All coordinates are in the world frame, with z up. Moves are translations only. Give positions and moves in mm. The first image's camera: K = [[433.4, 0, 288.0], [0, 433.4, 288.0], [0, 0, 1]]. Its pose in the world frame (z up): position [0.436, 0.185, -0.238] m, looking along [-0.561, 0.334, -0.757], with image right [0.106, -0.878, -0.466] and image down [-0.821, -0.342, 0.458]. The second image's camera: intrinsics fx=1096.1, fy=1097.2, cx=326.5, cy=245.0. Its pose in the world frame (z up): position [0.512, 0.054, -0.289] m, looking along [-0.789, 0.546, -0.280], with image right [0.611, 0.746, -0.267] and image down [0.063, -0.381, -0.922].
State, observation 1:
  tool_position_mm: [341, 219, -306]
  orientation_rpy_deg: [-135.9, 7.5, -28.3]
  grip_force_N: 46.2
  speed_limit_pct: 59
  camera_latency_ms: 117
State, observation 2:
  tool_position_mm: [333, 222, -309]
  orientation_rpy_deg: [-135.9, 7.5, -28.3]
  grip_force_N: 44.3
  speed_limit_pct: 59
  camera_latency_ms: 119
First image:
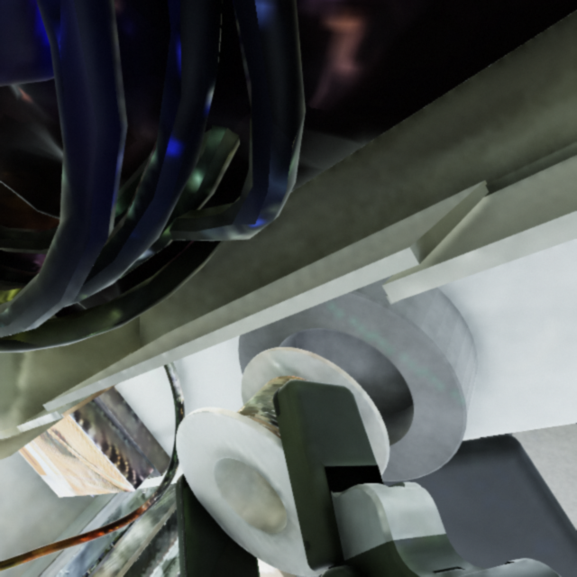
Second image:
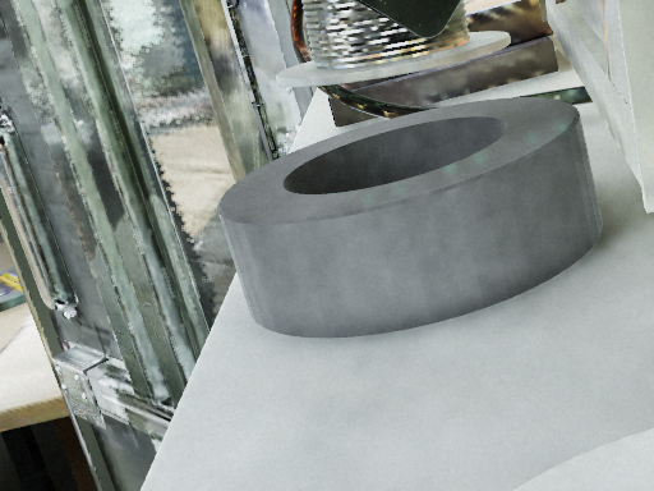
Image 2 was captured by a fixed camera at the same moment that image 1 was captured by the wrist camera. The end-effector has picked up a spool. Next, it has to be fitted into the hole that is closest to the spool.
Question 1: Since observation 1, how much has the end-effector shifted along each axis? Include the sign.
[-8, 3, -3]

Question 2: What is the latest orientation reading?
[-135.9, 7.5, -28.3]

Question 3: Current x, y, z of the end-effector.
[333, 222, -309]
